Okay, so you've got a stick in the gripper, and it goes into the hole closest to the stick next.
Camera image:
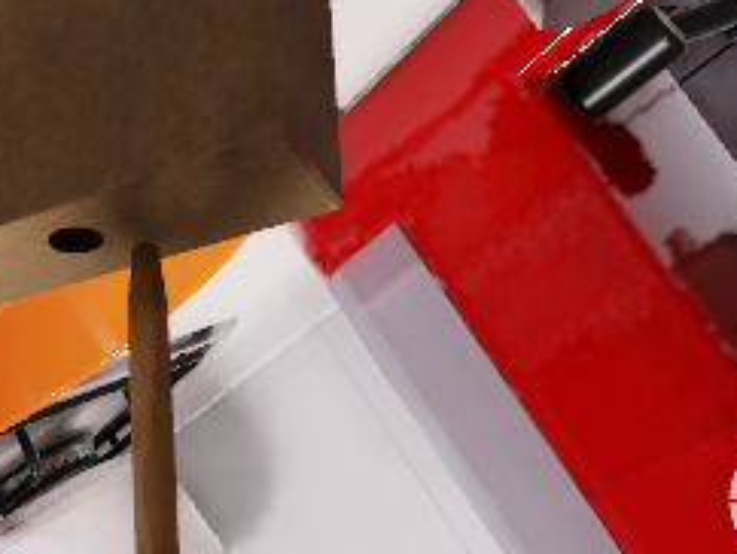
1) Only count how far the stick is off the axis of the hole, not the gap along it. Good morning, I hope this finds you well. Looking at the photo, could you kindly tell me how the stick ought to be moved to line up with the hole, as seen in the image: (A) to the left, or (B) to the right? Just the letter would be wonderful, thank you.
A
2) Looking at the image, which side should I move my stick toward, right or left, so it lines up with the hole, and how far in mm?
Left, 9 mm
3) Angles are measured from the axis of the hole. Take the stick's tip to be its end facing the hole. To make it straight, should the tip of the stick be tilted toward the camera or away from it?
The tip should be tilted 4° toward the camera.
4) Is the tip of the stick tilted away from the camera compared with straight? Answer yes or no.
yes
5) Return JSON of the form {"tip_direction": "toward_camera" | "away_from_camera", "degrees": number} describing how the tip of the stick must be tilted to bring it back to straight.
{"tip_direction": "toward_camera", "degrees": 4}
